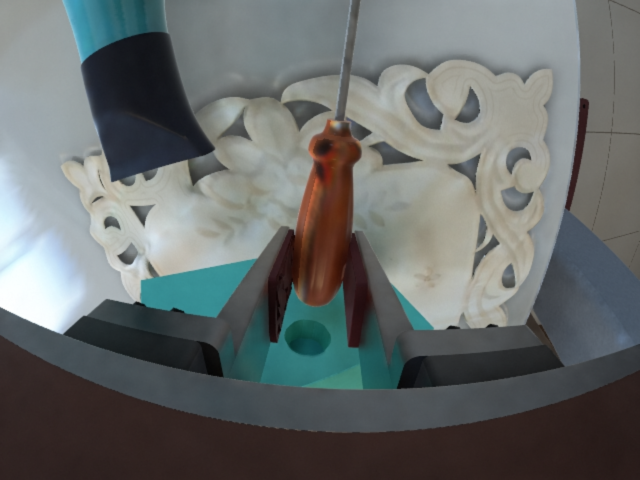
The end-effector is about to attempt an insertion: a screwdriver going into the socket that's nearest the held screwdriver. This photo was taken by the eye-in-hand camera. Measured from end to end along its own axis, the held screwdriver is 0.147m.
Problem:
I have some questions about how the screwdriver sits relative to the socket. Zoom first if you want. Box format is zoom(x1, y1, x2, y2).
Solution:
zoom(170, 90, 460, 380)
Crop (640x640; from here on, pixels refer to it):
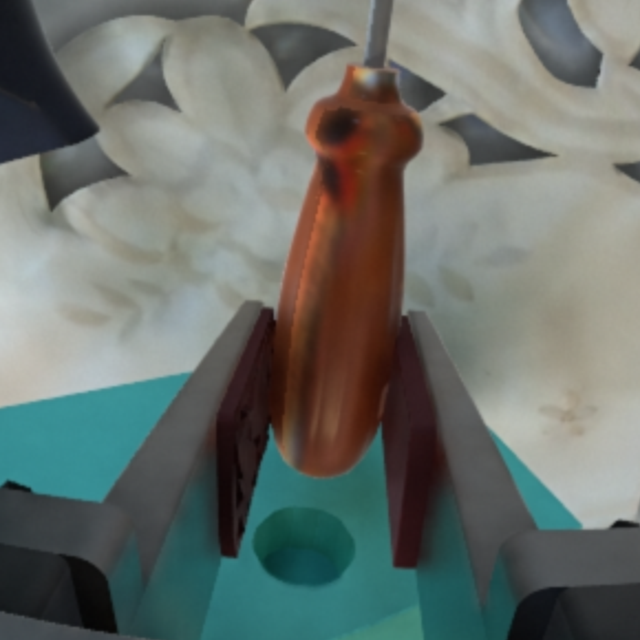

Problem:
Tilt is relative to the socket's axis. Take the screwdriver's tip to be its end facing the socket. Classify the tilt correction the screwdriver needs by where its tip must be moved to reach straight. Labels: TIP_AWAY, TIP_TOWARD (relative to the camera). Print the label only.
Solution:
TIP_AWAY

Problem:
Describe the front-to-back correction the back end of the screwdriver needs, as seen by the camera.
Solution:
Leaning toward the camera

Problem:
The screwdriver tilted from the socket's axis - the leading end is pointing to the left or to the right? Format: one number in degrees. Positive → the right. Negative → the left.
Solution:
1

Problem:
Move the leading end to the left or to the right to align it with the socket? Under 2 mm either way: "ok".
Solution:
ok

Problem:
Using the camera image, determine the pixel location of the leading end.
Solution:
(318,460)

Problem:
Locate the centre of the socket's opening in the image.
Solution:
(304,544)

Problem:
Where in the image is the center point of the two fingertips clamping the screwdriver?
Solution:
(332,366)

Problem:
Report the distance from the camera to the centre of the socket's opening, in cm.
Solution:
13.9 cm

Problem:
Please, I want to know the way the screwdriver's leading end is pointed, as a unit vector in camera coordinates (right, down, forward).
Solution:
[-0.12, 0.86, 0.50]

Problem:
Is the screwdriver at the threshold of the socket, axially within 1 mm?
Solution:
No

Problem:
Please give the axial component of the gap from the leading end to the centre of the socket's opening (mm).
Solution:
25.8

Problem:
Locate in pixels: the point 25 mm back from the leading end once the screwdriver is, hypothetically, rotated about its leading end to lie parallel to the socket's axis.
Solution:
(336,351)

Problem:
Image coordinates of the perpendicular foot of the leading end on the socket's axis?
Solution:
(317,460)

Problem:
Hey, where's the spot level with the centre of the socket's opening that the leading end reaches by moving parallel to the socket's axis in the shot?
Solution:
(304,544)
